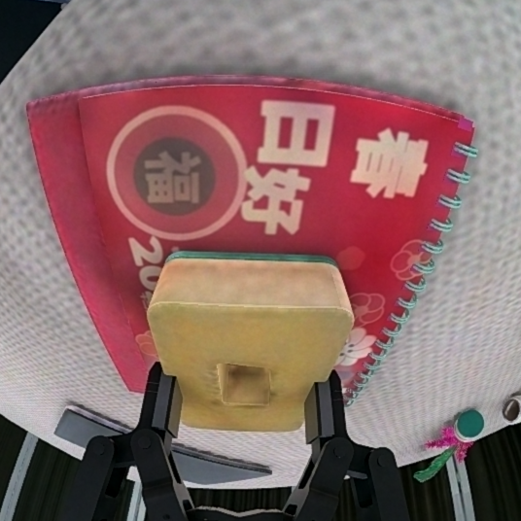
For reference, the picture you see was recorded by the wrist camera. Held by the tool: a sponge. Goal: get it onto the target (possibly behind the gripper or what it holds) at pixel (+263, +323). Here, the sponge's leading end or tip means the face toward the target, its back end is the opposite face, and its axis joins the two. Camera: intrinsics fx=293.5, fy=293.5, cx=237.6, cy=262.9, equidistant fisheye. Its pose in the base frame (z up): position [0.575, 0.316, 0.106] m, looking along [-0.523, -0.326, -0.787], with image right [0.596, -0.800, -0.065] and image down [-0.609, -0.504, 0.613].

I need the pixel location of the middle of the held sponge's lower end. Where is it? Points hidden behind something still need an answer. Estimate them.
(245, 342)
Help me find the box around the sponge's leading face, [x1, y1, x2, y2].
[159, 248, 342, 392]
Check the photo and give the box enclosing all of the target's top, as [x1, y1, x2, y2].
[68, 96, 477, 410]
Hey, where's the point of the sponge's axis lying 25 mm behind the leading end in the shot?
(244, 385)
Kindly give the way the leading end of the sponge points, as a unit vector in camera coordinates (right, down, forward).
[0.04, -0.62, 0.78]
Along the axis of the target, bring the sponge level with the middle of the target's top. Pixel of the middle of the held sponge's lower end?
(246, 337)
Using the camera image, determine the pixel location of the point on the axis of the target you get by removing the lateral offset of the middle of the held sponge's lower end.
(263, 328)
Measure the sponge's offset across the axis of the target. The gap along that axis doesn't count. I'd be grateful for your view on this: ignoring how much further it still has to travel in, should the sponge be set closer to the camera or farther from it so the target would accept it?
closer
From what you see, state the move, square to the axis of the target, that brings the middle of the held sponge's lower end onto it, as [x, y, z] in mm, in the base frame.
[13.7, 0.3, 0.0]
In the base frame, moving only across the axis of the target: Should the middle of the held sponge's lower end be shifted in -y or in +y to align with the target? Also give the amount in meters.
+y, 0.0003 m
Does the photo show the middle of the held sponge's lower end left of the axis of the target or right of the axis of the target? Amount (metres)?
Left, 0.0081 m
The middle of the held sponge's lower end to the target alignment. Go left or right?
Right
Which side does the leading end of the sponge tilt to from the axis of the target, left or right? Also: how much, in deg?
Left, 1.1°
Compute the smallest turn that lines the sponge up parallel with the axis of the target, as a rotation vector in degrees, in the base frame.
[-1, 0, 0]
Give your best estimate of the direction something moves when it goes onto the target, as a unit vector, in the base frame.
[0.00, 0.00, -1.00]
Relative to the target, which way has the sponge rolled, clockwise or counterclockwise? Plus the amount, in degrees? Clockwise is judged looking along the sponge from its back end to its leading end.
Clockwise, 0.2°
